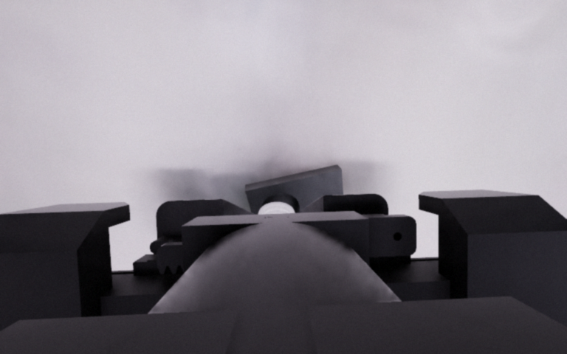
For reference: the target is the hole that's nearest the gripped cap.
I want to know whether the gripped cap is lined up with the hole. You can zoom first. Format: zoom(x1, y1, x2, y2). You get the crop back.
zoom(220, 170, 320, 270)
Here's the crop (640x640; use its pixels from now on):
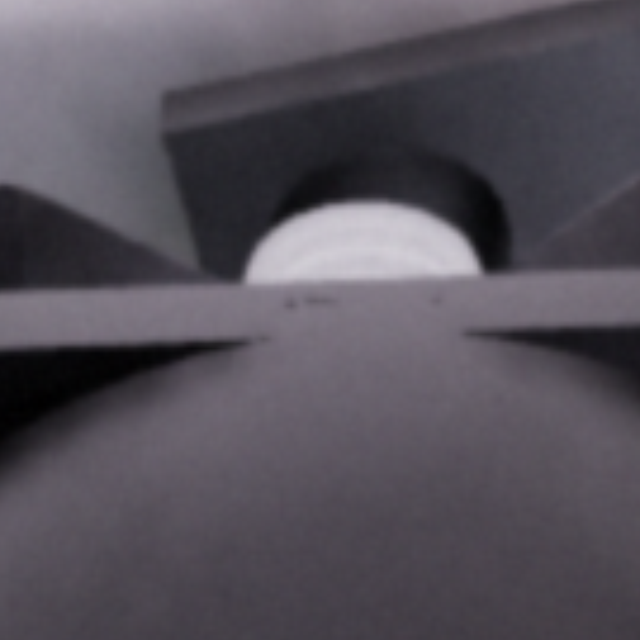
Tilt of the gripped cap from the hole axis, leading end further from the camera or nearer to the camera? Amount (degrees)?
14° nearer
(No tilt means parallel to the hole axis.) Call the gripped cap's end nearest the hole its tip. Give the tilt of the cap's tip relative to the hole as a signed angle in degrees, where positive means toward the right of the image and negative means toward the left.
+6°
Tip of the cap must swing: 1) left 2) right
1
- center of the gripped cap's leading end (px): [363, 280]
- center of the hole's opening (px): [388, 256]
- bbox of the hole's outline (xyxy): [261, 146, 511, 358]
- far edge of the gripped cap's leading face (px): [379, 352]
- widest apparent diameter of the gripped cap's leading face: 235 px
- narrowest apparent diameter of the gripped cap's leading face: 154 px
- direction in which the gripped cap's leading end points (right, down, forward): [-0.04, -0.63, 0.77]
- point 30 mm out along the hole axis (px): [416, 414]
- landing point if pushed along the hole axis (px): [360, 259]
